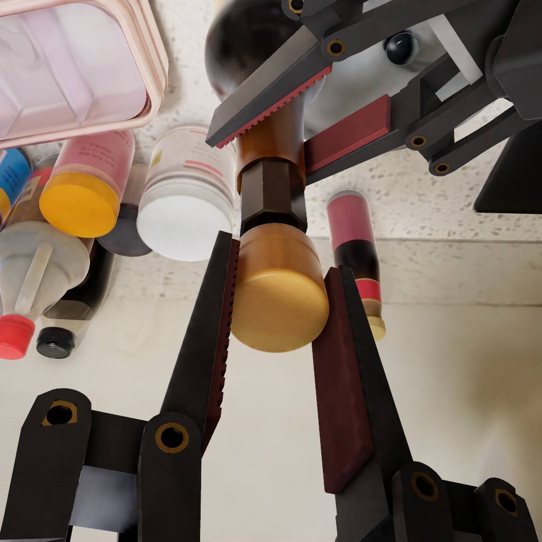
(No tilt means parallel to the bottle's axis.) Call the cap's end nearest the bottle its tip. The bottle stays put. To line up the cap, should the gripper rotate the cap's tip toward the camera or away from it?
Rotate the tip 19° toward the camera.
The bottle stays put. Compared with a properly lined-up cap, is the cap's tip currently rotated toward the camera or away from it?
The tip is rotated 19° away from the camera.
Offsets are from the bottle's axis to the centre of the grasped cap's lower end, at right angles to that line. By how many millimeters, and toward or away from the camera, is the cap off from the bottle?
2.0 mm toward the camera.
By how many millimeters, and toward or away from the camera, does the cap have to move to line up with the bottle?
2.0 mm away from the camera.
